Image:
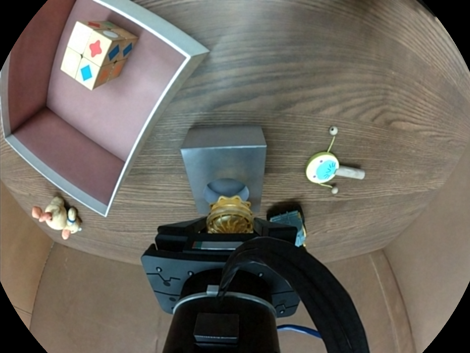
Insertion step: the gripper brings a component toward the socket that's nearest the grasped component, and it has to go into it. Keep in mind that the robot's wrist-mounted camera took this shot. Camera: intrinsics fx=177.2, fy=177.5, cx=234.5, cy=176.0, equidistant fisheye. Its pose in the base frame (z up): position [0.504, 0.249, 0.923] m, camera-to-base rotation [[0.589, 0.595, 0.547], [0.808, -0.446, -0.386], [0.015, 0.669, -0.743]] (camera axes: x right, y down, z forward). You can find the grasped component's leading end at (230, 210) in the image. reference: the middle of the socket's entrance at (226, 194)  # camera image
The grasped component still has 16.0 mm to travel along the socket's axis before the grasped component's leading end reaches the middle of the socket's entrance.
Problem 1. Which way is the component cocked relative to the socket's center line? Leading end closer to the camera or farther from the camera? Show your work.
If it were straight, the component would be seen about 53° from end-on
It's seen about 48° from end-on
Its tail end leans 53 - 48 = 5° closer to the camera, so its leading end points farther from the camera
Answer: farther
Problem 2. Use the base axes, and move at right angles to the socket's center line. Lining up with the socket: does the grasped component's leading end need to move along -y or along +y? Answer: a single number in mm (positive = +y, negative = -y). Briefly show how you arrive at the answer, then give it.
Move right ≈ -5.4 mm, along [0.62, 0.79, 0.00]
Move farther from the camera ≈ -9.7 mm, along [0.79, -0.62, 0.00]
y: -5.4 × 0.79 + -9.7 × -0.62 = 1.7 mm
Answer: 1.7
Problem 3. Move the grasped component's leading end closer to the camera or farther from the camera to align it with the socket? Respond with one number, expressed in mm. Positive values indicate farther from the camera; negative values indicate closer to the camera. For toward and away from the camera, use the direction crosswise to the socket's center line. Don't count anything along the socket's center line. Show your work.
Leading end at (230, 210), socket at (226, 194)
Gap along the axis ≈ 16.0 mm
Pushed straight in, it lands at (230, 200)
Its miss has a component of 5.4 px farther from the camera
Scale that way ≈ 0.56 px/mm
Offset = 5.4 / 0.56 = 9.6 mm
Answer: -9.6
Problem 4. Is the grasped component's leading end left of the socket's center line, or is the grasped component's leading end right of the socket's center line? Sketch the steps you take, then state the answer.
Leading end at (230, 210), socket at (226, 194)
Gap along the axis ≈ 16.0 mm
Pushed straight in, it lands at (230, 200)
Its miss has a component of 4.6 px right
Scale that way ≈ 0.85 px/mm
Offset = 4.6 / 0.85 = 5.4 mm
Answer: right
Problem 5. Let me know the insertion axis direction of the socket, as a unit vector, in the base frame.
[0.00, 0.00, -1.00]
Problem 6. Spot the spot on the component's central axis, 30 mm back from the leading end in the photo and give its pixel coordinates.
(230, 232)
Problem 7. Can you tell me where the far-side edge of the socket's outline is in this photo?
(226, 208)
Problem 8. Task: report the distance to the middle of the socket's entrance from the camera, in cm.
20.6 cm
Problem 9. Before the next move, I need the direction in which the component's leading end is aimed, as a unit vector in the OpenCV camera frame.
[-0.01, -0.60, 0.80]
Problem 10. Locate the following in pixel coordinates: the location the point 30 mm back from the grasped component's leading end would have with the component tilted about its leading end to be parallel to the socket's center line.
(230, 233)
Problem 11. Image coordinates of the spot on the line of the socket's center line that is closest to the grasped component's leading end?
(225, 205)
